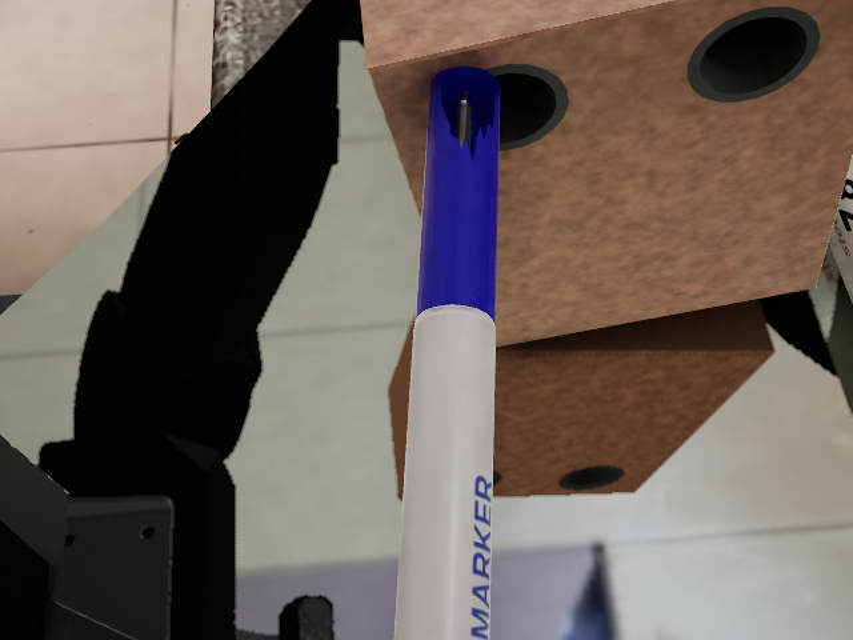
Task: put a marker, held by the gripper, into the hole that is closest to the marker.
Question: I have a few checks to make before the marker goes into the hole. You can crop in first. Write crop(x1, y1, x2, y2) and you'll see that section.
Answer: crop(220, 0, 600, 380)
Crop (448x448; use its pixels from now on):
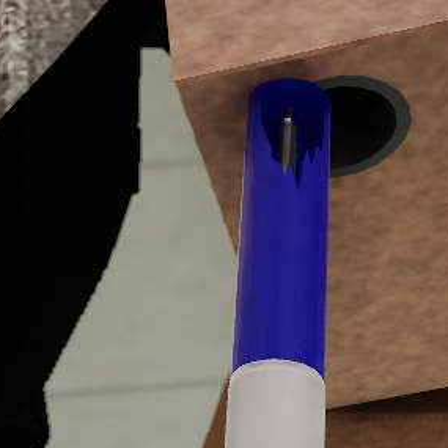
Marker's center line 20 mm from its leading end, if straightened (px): (310, 235)
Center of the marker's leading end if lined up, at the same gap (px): (337, 135)
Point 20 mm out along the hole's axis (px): (360, 256)
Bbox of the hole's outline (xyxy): [276, 86, 396, 169]
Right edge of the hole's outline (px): (397, 117)

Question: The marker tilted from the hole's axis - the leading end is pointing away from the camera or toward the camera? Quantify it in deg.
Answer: Toward, 1°

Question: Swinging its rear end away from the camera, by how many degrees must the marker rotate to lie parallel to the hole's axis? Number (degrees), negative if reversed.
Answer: -1
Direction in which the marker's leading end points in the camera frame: [0.05, -0.88, 0.47]
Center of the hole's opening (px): (336, 129)
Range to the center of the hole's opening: 15.6 cm
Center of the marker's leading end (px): (289, 104)
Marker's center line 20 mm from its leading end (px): (283, 239)

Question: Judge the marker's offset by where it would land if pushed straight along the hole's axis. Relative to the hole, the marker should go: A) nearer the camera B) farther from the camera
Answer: B

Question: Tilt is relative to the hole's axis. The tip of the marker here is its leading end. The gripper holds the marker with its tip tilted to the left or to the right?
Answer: The tip is tilted to the right.

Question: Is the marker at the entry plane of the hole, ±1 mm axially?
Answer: Yes
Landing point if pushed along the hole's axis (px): (288, 98)
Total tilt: 9°
